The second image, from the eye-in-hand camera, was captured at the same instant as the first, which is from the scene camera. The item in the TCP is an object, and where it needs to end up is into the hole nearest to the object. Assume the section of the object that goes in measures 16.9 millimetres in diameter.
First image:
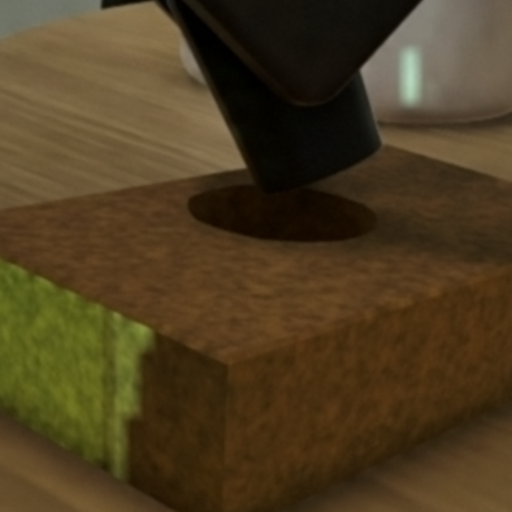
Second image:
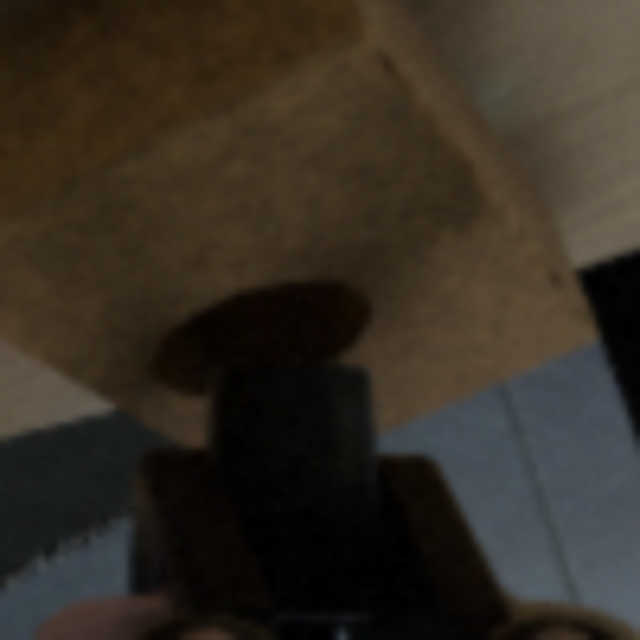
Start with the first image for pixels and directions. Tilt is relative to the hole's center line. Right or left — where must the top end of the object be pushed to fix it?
It must be pushed to the right.
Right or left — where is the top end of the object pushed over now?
It is pushed over to the left.
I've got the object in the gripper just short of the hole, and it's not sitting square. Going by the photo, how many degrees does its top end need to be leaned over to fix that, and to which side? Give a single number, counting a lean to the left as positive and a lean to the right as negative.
-26°
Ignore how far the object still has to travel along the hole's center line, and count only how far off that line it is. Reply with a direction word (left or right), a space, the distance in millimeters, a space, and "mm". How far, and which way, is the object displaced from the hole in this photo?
right 4.1 mm
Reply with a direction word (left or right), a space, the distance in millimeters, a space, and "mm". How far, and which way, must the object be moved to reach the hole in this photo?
left 4.1 mm
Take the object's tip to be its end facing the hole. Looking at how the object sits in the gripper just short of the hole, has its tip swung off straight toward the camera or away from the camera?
Its tip has swung 6° toward the camera.
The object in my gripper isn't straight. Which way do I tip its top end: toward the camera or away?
Toward the camera.
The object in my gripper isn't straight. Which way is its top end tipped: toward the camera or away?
Away from the camera.
